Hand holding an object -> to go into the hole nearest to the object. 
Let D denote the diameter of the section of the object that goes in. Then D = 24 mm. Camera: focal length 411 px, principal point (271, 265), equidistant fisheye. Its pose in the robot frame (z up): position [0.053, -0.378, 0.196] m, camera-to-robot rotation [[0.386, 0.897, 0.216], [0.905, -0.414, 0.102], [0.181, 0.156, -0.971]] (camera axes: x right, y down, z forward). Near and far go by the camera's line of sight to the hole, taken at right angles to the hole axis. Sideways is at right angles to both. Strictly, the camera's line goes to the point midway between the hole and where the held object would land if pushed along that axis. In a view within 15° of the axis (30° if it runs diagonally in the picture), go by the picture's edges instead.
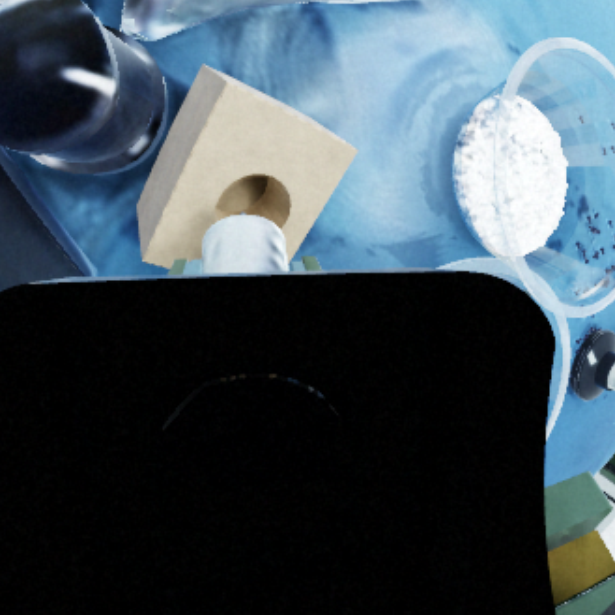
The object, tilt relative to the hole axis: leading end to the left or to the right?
right
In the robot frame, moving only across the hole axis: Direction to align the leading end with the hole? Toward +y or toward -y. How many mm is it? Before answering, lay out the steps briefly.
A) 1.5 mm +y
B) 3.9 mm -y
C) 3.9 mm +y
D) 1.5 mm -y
Move to the right ≈ 3.6 mm, along [-0.13, 0.99, 0.09]
Move further from the camera ≈ 1.9 mm, along [0.88, 0.16, -0.45]
y: 3.6 × 0.99 + 1.9 × 0.16 = 3.9 mm
Final answer: C
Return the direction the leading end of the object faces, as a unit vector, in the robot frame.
[-0.54, 0.31, -0.78]
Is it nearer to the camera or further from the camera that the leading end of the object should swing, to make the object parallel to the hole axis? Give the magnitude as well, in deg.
further, 5 degrees
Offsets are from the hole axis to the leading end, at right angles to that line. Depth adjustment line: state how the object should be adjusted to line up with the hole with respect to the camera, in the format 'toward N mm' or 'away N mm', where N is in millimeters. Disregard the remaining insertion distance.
away 1.9 mm
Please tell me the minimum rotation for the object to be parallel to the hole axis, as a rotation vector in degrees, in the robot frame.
[-15, -7, 7]
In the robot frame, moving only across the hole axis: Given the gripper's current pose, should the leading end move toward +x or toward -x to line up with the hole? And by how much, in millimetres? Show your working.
Move to the right ≈ 3.6 mm, along [-0.13, 0.99, 0.09]
Move further from the camera ≈ 1.9 mm, along [0.88, 0.16, -0.45]
x: 3.6 × -0.13 + 1.9 × 0.88 = 1.2 mm
Final answer: +x, 1.2 mm
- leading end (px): (242, 214)
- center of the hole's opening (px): (253, 210)
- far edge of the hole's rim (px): (269, 238)
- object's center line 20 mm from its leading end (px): (244, 261)
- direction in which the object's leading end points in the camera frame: [-0.07, -0.74, 0.67]
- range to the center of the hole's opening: 13.1 cm
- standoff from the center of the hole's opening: 1.5 mm
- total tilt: 18 degrees
